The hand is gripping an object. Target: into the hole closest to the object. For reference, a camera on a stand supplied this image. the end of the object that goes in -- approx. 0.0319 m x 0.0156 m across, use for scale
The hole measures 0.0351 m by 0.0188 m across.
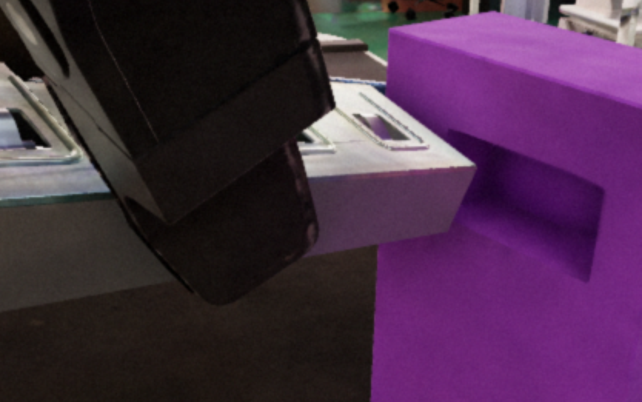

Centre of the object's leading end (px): (410, 155)
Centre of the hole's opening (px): (514, 201)
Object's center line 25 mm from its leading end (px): (313, 161)
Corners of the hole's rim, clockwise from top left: (446, 124), (605, 185), (589, 285), (439, 214)
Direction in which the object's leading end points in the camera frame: [0.60, -0.04, 0.80]
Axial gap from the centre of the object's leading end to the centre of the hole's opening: 0.0019 m
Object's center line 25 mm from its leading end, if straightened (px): (308, 189)
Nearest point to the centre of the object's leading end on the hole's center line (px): (508, 204)
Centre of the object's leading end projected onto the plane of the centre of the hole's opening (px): (417, 153)

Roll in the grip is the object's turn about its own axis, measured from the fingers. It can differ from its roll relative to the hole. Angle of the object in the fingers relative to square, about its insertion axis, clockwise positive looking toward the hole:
+3.6°

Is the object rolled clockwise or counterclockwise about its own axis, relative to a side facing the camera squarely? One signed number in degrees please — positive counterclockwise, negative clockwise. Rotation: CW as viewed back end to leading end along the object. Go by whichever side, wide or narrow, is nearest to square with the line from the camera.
-34.2

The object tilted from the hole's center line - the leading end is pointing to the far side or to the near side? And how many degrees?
7.9° to the far side

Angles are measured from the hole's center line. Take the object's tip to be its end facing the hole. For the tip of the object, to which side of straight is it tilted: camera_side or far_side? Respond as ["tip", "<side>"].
["tip", "far_side"]

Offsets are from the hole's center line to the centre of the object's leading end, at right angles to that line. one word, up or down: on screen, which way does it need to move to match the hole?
down

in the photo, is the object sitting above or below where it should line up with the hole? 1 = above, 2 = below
1

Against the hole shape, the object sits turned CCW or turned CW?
CW

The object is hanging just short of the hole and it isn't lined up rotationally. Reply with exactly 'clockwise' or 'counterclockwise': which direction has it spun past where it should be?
clockwise

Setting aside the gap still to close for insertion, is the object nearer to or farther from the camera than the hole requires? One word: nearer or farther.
farther

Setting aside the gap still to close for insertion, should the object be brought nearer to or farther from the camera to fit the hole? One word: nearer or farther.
nearer

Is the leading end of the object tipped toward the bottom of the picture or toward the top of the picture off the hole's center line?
Down

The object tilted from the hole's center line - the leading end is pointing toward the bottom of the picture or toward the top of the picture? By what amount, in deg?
9.1° down
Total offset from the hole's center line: 0.0245 m
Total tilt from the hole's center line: 12.0°
